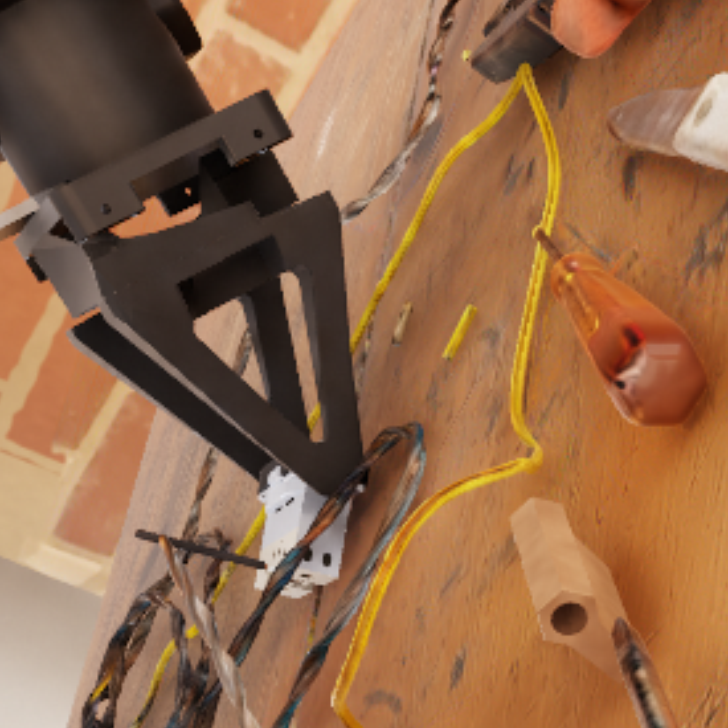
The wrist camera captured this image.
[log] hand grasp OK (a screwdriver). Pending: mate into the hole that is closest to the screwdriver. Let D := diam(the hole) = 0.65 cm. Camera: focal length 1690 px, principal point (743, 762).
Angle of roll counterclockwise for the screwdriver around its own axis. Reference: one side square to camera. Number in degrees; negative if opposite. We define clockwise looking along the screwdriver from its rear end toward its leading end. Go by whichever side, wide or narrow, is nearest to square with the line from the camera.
25
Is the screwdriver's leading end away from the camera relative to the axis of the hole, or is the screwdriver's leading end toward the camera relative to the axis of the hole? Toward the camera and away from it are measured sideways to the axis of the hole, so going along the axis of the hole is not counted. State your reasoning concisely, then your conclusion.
Leading end at (619, 619), hole at (569, 618)
Gap along the axis ≈ 10.9 mm
Pushed straight in, it lands at (607, 587)
Its miss has a component of 17.2 px toward the camera
Scale that way ≈ 5.04 px/mm
Offset = 17.2 / 5.04 = 3.4 mm
Answer: Toward
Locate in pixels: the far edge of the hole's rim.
(575, 634)
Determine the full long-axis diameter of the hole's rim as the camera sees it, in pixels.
38 px
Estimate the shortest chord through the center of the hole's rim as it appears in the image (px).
33 px
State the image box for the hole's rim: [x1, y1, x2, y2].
[550, 602, 588, 635]
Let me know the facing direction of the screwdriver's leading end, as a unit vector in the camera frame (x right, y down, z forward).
[-0.25, -0.57, 0.78]
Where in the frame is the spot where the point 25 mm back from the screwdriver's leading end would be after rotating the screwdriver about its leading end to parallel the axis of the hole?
(648, 698)
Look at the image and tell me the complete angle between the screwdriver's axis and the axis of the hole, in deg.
1°
